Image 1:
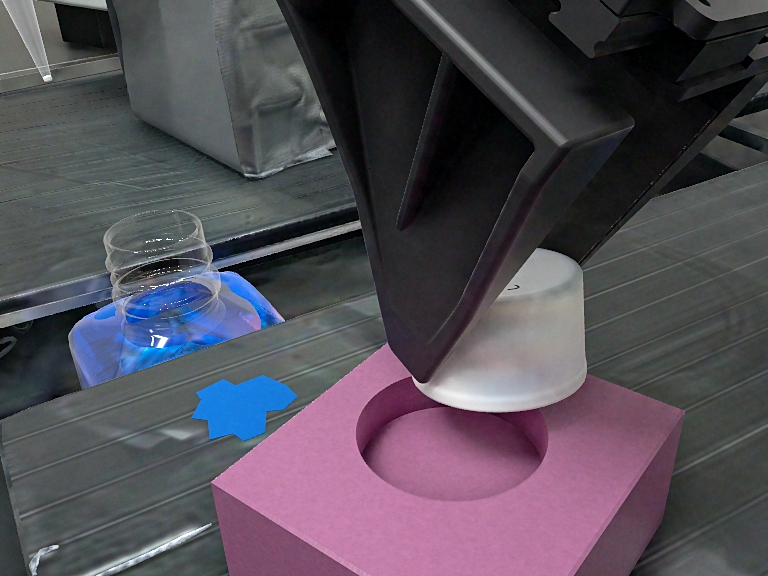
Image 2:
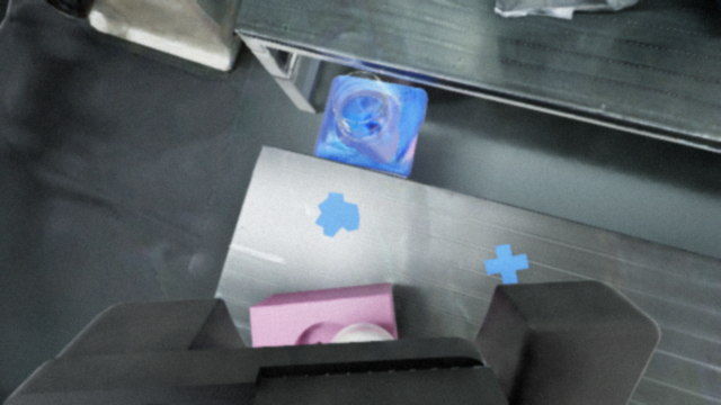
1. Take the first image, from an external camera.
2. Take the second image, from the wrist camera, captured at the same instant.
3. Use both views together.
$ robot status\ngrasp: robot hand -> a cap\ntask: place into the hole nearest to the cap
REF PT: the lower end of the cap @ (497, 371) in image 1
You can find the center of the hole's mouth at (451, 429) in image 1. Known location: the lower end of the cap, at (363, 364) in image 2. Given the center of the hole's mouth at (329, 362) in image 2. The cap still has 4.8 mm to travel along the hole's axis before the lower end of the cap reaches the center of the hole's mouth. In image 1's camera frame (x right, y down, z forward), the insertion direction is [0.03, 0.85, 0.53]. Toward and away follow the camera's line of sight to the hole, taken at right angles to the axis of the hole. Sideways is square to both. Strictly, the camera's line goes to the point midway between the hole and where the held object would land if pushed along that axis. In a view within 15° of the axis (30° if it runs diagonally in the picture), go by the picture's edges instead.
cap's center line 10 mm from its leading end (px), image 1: (496, 332)
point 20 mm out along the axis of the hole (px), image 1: (452, 357)
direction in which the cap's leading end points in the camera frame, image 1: [0.08, 0.94, 0.34]
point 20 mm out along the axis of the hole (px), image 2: (320, 380)
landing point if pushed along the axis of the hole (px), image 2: (364, 360)
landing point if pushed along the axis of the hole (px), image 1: (497, 387)
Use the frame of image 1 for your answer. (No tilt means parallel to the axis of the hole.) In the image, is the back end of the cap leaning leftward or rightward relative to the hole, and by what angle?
Leftward, 3.8°
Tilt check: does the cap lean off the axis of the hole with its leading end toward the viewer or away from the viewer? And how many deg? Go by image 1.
11.6° toward
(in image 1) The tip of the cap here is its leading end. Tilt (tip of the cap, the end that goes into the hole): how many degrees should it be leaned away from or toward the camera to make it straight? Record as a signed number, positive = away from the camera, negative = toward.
11.6°
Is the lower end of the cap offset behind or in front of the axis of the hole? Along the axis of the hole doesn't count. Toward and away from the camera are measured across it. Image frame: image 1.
behind
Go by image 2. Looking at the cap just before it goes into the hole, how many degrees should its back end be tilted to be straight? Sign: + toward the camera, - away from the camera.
-11.8°
